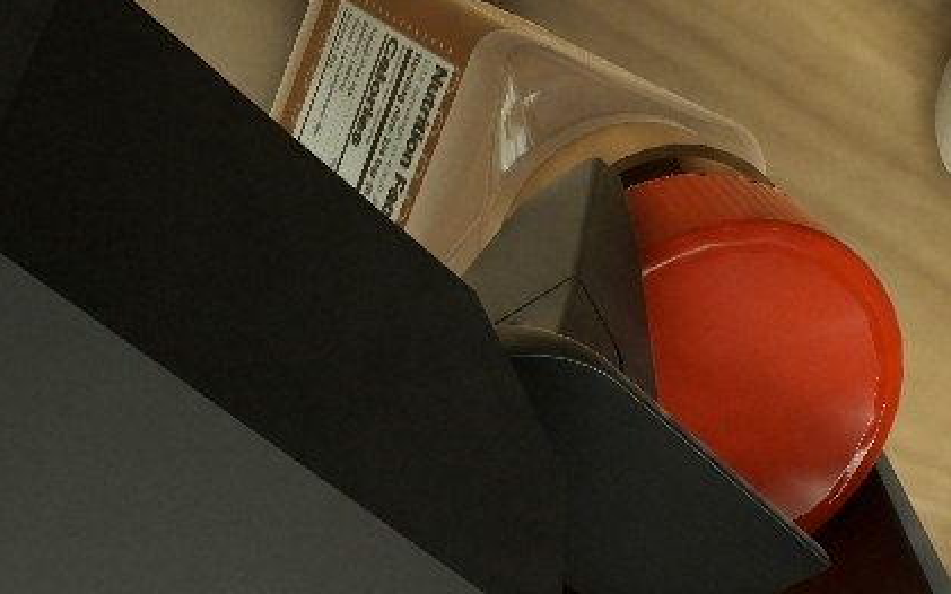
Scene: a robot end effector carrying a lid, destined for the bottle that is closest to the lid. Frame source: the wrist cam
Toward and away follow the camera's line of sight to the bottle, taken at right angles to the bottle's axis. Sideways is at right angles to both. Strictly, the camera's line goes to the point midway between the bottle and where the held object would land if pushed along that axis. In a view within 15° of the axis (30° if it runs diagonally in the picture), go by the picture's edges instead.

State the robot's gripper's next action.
Swing the lid's back end 7° toward the top of the picture, pivoting on its leading end. Move the lid 5.5 mm toward the top of the picture and 1.6 mm away from the viewer. Then guide it straight on.
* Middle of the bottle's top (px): (671, 293)
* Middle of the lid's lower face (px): (674, 354)
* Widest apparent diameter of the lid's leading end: 388 px
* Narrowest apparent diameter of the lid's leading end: 318 px
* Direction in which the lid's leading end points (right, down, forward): [-0.36, -0.44, 0.82]
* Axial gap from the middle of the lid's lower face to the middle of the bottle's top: 10.4 mm
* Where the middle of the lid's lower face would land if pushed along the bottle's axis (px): (635, 323)
